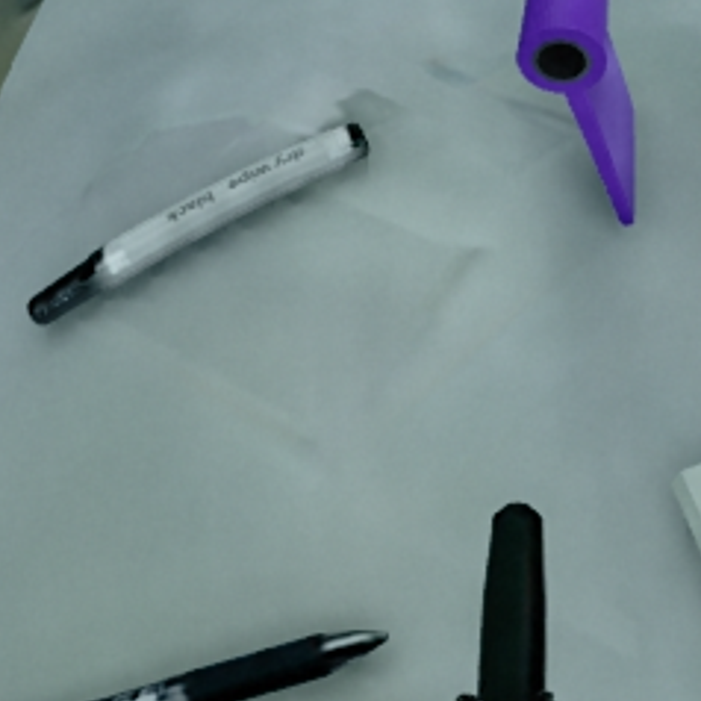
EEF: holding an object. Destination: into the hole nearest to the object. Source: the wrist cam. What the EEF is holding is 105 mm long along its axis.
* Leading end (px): (517, 507)
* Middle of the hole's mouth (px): (561, 61)
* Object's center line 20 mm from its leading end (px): (514, 625)
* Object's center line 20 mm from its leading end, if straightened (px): (506, 629)
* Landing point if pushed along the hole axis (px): (558, 71)
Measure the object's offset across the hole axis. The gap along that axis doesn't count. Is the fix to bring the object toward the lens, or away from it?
Toward the lens, 3.3 mm.
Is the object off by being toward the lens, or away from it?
Away from the lens, 3.3 mm.
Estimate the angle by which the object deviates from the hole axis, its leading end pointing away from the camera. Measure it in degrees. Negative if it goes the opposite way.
9
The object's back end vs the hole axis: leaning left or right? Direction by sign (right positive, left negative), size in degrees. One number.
3
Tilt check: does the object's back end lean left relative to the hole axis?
No
